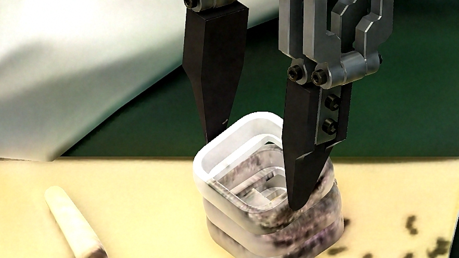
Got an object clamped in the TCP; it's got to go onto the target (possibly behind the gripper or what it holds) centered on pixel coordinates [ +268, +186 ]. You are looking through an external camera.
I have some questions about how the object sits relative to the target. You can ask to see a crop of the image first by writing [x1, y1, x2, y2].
[170, 38, 390, 258]
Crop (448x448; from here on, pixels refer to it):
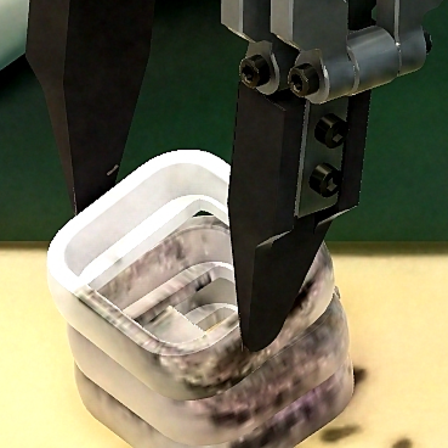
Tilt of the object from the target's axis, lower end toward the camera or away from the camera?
away
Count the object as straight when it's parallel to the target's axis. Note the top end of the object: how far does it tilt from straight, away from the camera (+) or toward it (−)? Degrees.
-6.5°
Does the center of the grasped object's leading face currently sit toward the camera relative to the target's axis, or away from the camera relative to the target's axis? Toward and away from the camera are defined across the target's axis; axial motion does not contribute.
toward
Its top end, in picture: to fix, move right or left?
right
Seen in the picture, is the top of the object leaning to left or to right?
left
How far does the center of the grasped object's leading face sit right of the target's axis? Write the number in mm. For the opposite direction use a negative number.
-0.3
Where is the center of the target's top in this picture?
(199, 302)
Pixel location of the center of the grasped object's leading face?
(195, 290)
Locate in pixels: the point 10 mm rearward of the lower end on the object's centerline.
(182, 255)
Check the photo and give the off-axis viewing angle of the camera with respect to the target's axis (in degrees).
50.6°
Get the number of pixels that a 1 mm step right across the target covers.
5.2
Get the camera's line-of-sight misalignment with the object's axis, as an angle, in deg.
44.5°
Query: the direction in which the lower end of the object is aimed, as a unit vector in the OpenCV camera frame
[0.25, 0.68, 0.69]
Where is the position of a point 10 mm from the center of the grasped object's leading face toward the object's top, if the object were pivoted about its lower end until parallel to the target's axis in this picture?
(185, 250)
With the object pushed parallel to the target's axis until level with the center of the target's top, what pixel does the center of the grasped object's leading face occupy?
(198, 305)
